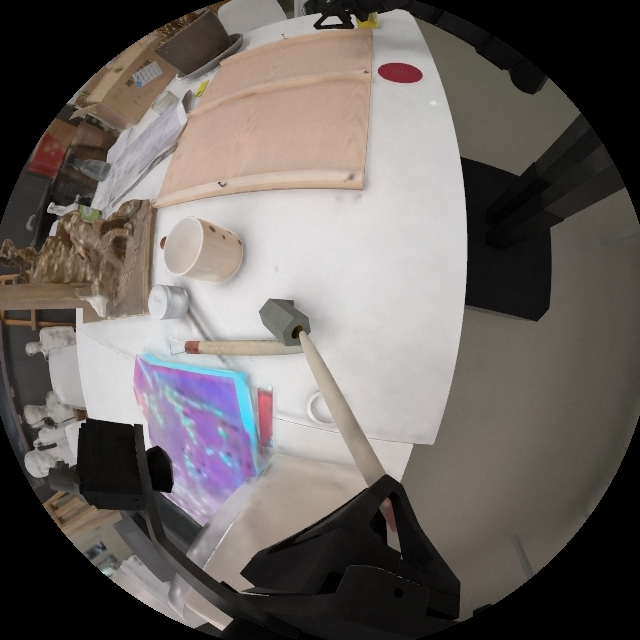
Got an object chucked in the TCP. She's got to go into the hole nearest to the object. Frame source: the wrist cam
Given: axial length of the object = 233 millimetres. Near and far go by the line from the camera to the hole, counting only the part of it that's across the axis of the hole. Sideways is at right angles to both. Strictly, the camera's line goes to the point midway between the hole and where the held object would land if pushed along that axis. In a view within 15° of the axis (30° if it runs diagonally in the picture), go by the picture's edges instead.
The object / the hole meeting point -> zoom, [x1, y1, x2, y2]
[260, 290, 360, 390]
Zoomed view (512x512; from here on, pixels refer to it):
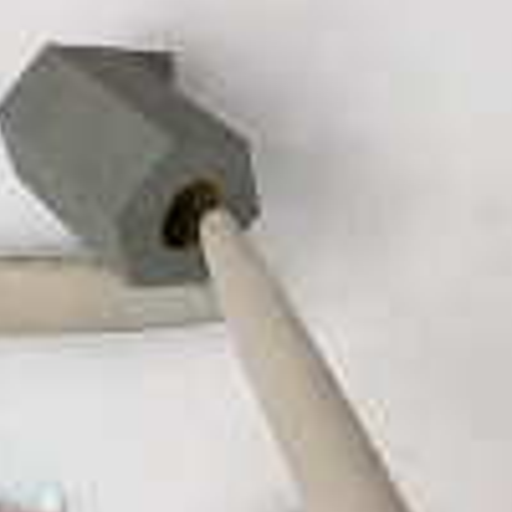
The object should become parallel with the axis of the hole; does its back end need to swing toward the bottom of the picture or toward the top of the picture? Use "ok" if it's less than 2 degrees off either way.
up
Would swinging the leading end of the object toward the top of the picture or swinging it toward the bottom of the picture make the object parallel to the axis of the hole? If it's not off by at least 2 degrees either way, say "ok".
down
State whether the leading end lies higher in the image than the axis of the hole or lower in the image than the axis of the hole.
higher
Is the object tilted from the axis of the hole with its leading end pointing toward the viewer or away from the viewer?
away
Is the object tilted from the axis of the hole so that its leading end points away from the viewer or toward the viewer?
away
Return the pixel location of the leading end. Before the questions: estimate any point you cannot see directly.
(212, 220)
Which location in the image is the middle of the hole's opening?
(190, 216)
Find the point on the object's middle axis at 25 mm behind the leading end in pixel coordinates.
(250, 296)
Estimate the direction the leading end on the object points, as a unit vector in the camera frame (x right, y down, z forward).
[-0.34, -0.52, 0.78]
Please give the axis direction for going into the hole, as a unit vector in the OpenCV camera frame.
[-0.62, -0.42, 0.66]
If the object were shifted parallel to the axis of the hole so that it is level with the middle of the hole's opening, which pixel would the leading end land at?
(194, 205)
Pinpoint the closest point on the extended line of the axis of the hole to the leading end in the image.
(208, 231)
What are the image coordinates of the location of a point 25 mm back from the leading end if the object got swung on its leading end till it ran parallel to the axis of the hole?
(288, 281)
